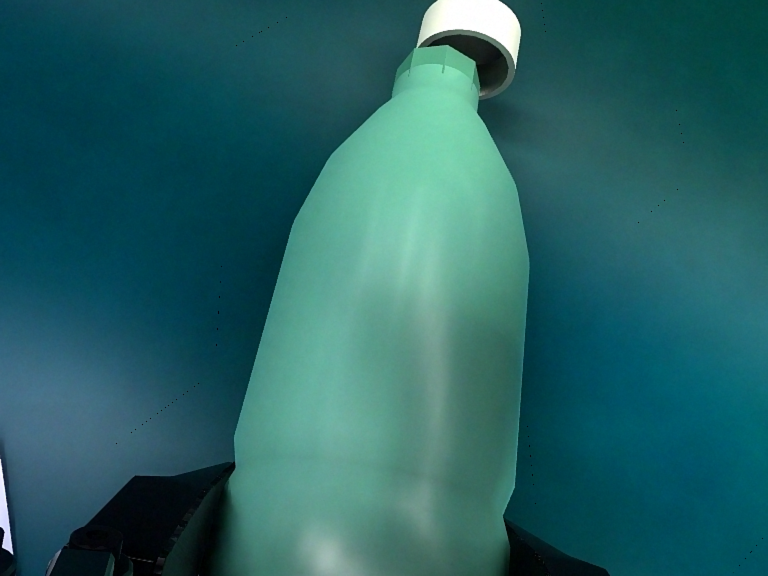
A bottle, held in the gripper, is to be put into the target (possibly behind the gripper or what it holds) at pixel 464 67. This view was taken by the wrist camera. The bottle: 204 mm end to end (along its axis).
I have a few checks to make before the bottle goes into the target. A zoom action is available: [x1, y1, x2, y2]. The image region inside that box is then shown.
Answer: [290, 0, 650, 360]
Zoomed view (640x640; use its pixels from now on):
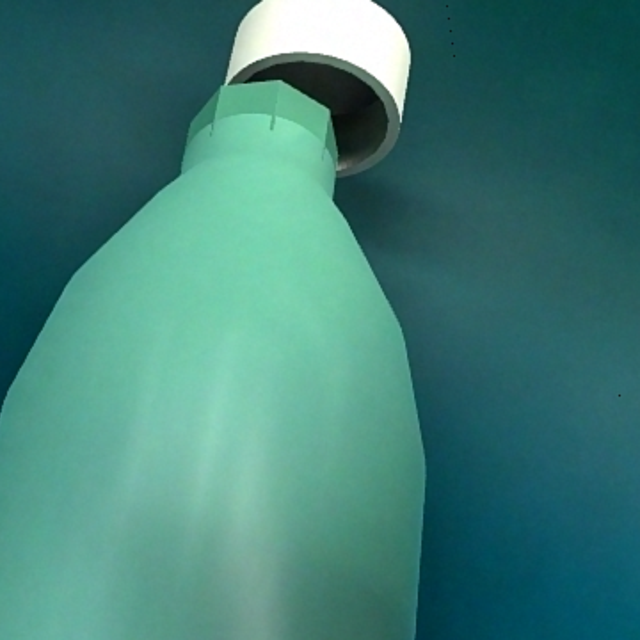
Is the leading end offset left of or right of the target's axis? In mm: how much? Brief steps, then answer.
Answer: Leading end at (264, 138), target at (309, 119)
Gap along the axis ≈ 5.5 mm
Pushed straight in, it lands at (270, 112)
Its miss has a component of 40.0 px left
Scale that way ≈ 5.93 px/mm
Offset = 40.0 / 5.93 = 6.7 mm
Answer: Left, 6.7 mm
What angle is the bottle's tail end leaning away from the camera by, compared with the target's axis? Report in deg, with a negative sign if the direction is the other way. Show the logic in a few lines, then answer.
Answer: Leading end at (264, 138)
50 mm back along its center line: (223, 381)
If it were straight, that would be at (209, 399)
The difference has a component of 18.0 px closer to the camera
At about 3.16 px/mm, that's 18.0 / 3.16 = 5.7 mm
Its tail end leans asin(5.7 / 50) = 7° that way, so its leading end points farther from the camera
Answer: -7
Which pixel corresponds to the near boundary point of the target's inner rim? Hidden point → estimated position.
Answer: (322, 62)
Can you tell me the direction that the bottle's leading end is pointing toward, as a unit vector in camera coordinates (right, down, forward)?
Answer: [0.16, -0.86, 0.48]
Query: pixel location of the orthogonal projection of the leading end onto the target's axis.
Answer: (304, 145)
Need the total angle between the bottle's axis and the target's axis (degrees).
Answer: 7 degrees
